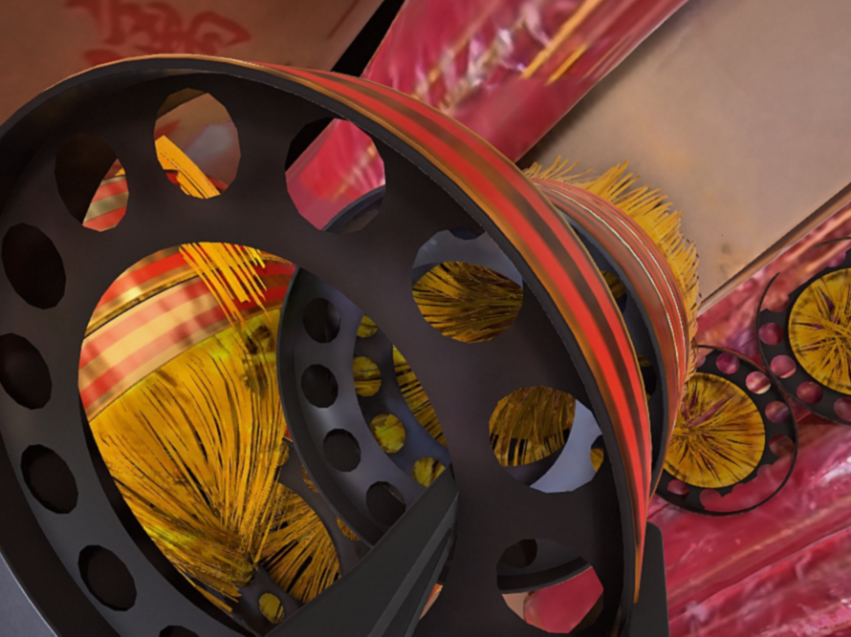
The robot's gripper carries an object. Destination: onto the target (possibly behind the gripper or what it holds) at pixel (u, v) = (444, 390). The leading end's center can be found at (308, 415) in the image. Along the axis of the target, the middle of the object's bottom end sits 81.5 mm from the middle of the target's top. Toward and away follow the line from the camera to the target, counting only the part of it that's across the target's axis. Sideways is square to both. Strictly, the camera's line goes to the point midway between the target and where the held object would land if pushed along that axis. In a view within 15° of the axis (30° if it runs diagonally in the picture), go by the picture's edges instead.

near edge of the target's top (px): (630, 280)
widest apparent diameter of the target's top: 436 px
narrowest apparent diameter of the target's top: 374 px
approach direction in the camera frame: [0.39, -0.12, 0.92]
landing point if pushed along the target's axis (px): (449, 341)
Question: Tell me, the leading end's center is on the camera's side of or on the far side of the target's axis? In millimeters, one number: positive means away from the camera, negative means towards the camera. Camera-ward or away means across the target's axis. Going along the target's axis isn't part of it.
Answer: -12.6
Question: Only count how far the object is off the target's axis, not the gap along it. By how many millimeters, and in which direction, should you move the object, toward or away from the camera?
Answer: 12.6 mm away from the camera
